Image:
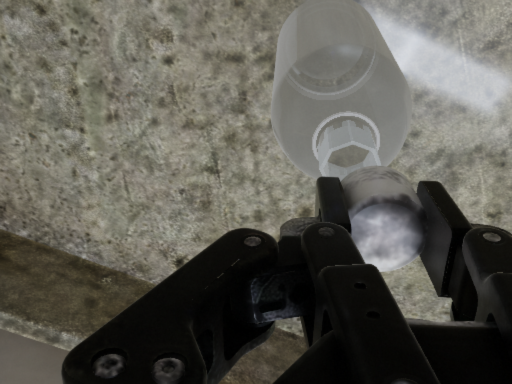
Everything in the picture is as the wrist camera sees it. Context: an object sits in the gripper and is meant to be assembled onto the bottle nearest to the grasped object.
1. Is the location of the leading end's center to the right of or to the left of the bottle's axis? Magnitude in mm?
5.2 mm right
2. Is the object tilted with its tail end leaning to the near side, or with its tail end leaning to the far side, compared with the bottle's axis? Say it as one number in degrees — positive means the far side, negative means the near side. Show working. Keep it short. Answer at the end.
If it were straight, the object would be seen about 34° from end-on
It's seen about 28° from end-on
Its tail end leans 34 - 28 = 6° to the near side, so its leading end points to the far side
Final answer: -6
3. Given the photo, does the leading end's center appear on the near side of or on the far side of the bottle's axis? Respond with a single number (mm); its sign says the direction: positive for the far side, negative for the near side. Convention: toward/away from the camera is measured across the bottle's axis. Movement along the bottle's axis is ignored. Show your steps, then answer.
Leading end at (373, 203), bottle at (350, 169)
Gap along the axis ≈ 17.9 mm
Pushed straight on, it lands at (367, 177)
Its miss has a component of 11.8 px to the far side
Scale that way ≈ 2.31 px/mm
Offset = 11.8 / 2.31 = 5.1 mm
Final answer: 5.1
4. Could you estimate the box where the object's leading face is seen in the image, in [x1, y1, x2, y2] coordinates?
[331, 165, 415, 239]
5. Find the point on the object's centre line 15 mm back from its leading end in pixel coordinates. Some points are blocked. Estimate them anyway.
(380, 225)
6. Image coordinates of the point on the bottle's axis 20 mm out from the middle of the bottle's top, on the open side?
(356, 197)
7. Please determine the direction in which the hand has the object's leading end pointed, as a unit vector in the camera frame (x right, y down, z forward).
[0.06, -0.43, 0.90]
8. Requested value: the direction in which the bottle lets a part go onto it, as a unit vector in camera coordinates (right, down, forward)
[0.07, -0.52, 0.85]
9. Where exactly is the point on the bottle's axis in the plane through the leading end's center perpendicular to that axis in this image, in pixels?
(355, 194)
